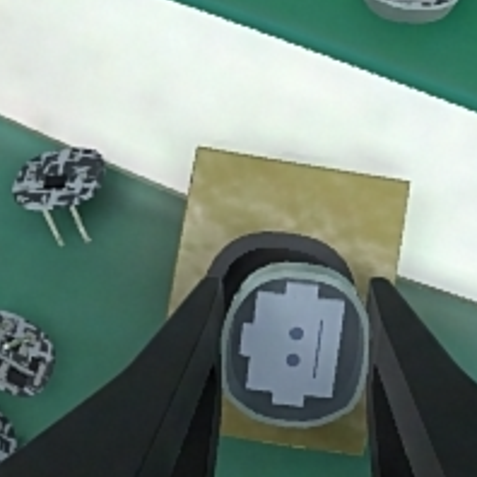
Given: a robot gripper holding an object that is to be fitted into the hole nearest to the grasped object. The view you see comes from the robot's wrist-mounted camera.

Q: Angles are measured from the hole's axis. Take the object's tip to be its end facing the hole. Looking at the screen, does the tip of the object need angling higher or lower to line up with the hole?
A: Lower
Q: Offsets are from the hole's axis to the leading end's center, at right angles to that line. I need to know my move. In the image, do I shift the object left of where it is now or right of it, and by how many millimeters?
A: Left of it, 4 mm
